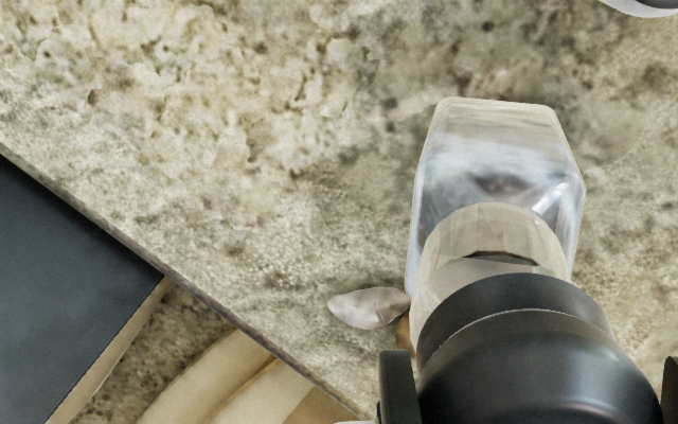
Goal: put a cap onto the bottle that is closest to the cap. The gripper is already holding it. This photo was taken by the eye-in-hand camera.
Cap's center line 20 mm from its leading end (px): x=527, y=411
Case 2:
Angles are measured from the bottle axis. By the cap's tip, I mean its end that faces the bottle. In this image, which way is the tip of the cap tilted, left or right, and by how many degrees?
Left, 7 degrees
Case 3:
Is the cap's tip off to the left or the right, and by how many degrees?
The left, 7°
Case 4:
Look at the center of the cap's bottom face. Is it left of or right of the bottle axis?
Right
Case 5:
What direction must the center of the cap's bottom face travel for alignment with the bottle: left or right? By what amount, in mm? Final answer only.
Left, 4.9 mm
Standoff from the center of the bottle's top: 11.7 mm
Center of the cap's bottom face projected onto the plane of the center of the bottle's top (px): x=511, y=331
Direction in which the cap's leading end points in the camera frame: [0.05, -0.46, 0.89]
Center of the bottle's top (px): x=492, y=330
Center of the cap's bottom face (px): x=513, y=354
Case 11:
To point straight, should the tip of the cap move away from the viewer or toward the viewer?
away
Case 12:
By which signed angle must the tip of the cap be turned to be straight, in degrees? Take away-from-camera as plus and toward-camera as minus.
+9°
